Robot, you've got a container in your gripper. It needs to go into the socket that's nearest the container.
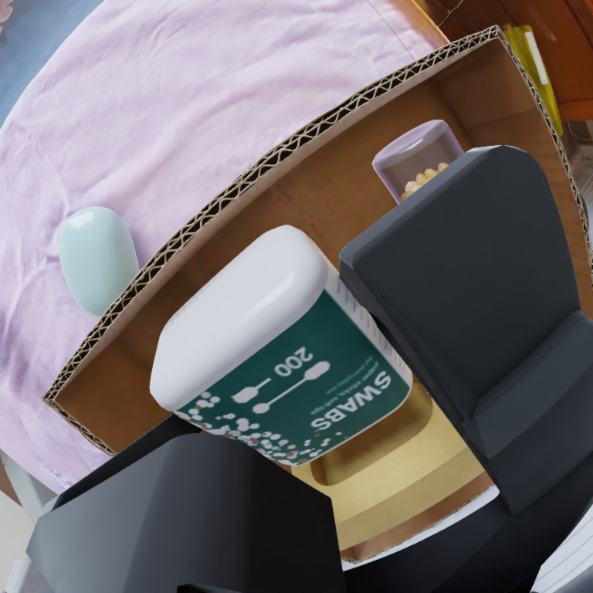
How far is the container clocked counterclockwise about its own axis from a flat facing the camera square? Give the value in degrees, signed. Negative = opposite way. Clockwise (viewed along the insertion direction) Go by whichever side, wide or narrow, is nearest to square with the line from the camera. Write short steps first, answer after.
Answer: Across its leading end, its midline runs from x=273, y=435 to x=399, y=351
Square to the camera, that would run from x=284, y=458 to x=378, y=334
So it's rolled about 25° clockwise
So: -25
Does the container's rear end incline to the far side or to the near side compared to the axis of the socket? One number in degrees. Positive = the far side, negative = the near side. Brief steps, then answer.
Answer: If it were straight, the container would be seen about 52° from end-on
It's seen about 41° from end-on
Its rear end leans 52 - 41 = 11° to the near side, so its leading end points to the far side
So: -11
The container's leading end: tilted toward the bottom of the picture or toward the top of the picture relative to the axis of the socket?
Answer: up
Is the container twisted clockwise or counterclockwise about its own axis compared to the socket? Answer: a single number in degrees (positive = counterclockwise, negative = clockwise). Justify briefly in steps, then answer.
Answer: Across its leading end, its midline runs from x=273, y=435 to x=399, y=351
Matched to the socket, that would run from x=273, y=436 to x=397, y=350
So it's rolled about 2° clockwise
So: -2
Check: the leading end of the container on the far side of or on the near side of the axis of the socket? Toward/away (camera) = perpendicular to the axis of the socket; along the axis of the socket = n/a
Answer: near side
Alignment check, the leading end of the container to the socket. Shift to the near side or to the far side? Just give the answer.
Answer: far side
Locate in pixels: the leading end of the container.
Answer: x=333, y=397
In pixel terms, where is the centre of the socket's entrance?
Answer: x=364, y=426
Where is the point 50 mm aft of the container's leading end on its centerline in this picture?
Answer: x=242, y=329
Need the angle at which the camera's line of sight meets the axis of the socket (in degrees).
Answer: 44°
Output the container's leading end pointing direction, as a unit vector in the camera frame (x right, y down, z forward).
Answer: [0.60, 0.61, 0.52]
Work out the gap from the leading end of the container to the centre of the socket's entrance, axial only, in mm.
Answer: 27.5 mm
